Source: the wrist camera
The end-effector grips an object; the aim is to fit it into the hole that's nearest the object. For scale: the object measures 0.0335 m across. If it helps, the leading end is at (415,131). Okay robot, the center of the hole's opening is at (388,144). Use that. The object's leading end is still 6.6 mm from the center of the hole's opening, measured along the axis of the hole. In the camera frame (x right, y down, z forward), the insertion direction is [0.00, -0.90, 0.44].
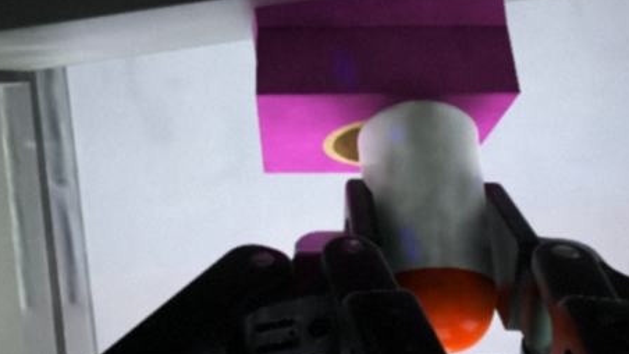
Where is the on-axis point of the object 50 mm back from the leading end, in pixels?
(435,304)
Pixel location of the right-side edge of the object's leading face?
(474,126)
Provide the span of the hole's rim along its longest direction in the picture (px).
112 px
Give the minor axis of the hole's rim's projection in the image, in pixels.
42 px
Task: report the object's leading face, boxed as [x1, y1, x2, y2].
[359, 97, 474, 160]
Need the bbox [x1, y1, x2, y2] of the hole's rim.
[333, 121, 444, 163]
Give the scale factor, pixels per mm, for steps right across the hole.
3.1
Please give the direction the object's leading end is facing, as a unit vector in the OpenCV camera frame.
[0.04, -0.80, 0.60]
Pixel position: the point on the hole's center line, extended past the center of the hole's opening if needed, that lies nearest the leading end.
(389,163)
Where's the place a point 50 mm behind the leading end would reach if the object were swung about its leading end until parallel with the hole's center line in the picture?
(435,313)
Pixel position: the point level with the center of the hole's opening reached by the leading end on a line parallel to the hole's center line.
(413,110)
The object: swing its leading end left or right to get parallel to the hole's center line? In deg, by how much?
0°
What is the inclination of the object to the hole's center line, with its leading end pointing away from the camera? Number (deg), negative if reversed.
11
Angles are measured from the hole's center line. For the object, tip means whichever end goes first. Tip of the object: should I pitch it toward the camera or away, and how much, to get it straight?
Toward, 11°
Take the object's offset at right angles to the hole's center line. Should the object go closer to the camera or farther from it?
Farther
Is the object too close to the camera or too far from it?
Too close
